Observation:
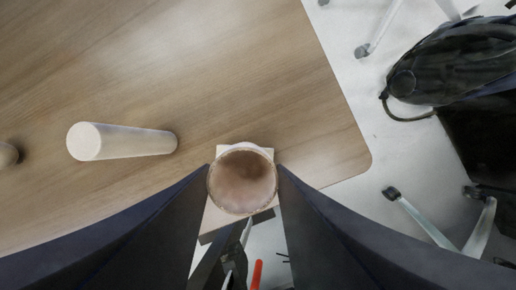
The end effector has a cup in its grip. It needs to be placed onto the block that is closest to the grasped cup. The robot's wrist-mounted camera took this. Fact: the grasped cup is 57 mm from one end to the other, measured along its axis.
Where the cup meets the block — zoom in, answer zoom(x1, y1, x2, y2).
zoom(200, 110, 300, 210)
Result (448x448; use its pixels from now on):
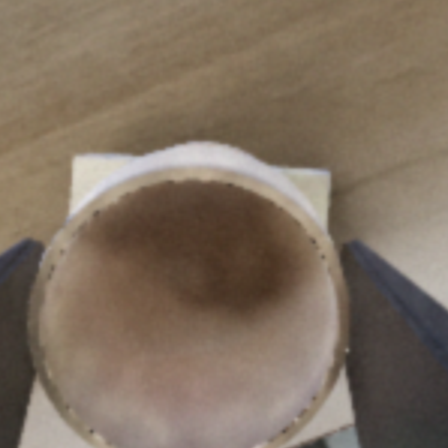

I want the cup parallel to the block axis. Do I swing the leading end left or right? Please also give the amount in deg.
10 deg right

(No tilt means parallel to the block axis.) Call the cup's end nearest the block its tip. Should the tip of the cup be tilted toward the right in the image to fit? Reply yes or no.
yes

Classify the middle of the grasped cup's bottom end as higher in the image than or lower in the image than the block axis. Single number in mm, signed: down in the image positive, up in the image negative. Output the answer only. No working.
0.8

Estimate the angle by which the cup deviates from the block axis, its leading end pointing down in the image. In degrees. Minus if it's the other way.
-6

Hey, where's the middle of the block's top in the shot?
x=194, y=226

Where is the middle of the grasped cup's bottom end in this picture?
x=201, y=233

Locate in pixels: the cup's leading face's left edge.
x=108, y=235

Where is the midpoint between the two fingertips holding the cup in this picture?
x=188, y=255

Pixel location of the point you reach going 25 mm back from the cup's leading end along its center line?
x=198, y=264

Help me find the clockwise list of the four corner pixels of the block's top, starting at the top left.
x=72, y=154, x=330, y=173, x=321, y=302, x=64, y=277

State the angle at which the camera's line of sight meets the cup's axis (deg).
13

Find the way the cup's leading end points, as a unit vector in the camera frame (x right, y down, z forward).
[-0.05, -0.12, 0.99]

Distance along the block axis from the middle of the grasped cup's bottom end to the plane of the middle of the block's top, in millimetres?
Unclear when looking along the axis: roughly 0 to 14 mm. A side view would help.

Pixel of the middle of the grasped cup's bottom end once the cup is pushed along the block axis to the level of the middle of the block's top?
x=206, y=230

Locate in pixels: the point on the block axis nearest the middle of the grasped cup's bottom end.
x=189, y=229

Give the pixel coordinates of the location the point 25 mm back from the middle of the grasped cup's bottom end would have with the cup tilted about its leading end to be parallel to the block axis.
x=176, y=249
